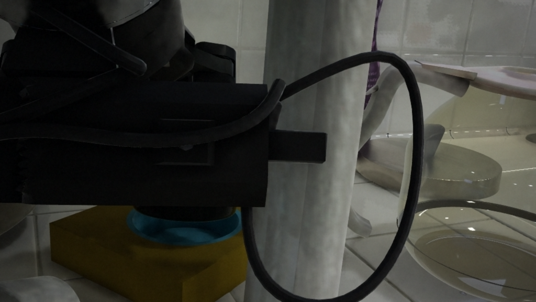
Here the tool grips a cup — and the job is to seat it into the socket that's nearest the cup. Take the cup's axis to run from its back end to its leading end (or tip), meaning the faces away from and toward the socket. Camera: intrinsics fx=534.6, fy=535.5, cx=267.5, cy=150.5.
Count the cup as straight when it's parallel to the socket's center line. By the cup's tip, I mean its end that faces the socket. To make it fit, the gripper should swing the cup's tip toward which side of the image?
Right
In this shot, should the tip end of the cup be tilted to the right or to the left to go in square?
It should be tilted to the right.
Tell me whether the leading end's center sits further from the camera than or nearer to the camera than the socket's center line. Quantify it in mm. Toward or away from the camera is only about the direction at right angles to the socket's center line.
13.4 mm nearer
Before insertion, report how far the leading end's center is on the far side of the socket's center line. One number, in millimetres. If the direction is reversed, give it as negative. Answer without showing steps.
-13.4
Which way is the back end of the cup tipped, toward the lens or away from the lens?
Away from the lens
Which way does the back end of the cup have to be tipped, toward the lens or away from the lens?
Toward the lens
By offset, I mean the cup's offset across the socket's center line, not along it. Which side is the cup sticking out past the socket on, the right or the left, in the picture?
left
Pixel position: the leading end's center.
(184, 210)
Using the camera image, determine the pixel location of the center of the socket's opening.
(186, 218)
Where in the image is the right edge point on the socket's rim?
(238, 219)
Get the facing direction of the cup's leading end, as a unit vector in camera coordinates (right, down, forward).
[-0.09, 0.99, 0.10]
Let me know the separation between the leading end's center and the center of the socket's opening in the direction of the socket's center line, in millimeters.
11.7
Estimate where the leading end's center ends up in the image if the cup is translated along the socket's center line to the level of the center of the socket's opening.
(184, 226)
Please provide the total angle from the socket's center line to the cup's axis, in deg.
11.3
